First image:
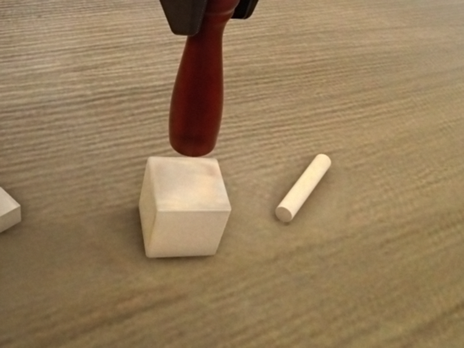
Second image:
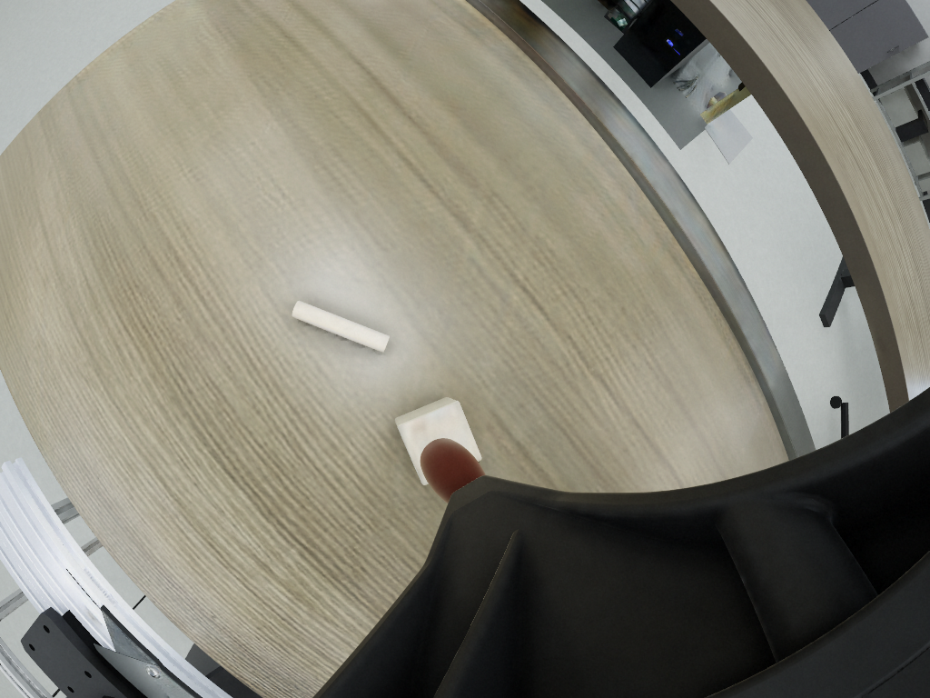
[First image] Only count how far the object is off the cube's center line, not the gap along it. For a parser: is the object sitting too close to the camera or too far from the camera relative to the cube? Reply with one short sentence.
It is too far from the camera.

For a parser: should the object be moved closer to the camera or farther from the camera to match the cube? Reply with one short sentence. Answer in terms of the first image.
It should be moved closer to the camera.

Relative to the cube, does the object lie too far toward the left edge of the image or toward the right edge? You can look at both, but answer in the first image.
It lies too far toward the left edge.

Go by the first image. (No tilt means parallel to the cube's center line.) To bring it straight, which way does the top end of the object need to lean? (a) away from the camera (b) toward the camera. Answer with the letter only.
a

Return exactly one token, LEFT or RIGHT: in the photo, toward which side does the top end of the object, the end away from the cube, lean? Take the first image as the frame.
LEFT

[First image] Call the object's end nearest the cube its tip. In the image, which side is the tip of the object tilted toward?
Right

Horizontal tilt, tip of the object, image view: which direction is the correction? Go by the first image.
Left
